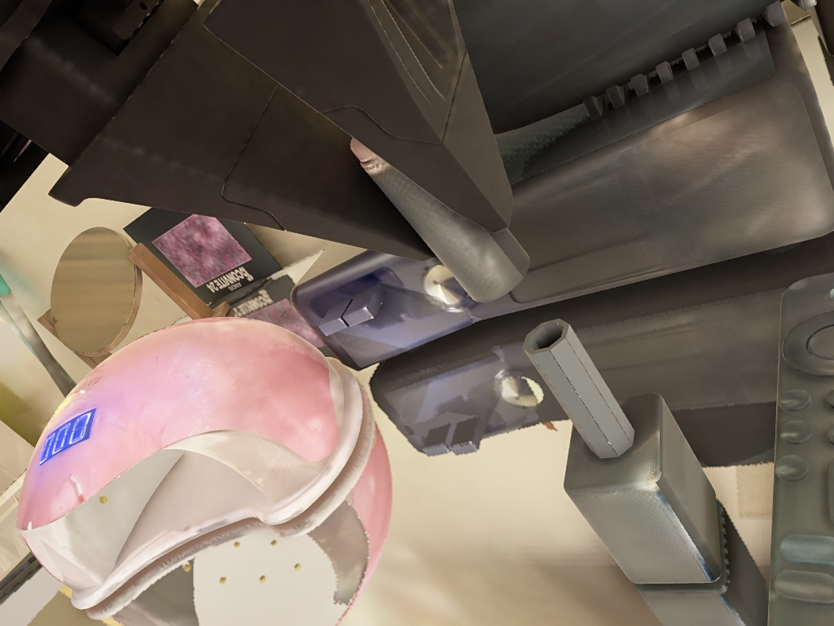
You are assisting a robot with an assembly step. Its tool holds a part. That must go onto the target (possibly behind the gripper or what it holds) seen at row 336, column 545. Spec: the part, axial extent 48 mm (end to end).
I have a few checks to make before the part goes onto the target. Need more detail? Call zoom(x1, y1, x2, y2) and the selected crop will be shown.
zoom(430, 140, 660, 370)
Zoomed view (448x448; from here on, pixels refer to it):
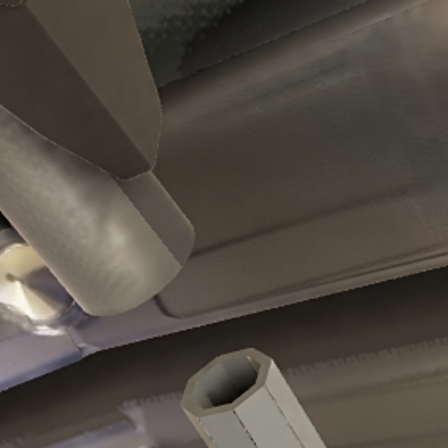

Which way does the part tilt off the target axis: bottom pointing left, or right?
Right

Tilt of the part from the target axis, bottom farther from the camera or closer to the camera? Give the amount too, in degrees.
6° farther

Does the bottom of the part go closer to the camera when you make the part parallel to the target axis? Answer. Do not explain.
Yes

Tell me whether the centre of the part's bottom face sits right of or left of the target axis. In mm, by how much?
2 mm left

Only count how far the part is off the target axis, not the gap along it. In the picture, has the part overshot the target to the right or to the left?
It has overshot to the left.

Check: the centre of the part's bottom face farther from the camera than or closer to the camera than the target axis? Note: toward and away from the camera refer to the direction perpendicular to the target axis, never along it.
Farther

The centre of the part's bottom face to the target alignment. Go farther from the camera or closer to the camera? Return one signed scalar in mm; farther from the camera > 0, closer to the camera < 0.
-5

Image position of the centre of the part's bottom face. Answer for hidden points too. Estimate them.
[134, 264]

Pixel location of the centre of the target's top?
[225, 382]

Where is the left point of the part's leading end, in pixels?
[80, 305]

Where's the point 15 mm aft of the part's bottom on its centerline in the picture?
[66, 179]

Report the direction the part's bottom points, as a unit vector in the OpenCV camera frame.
[0.61, 0.65, 0.46]

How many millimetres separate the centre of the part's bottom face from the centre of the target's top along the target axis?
18 mm

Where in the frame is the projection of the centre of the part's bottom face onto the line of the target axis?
[154, 272]

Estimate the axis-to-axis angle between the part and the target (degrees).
8
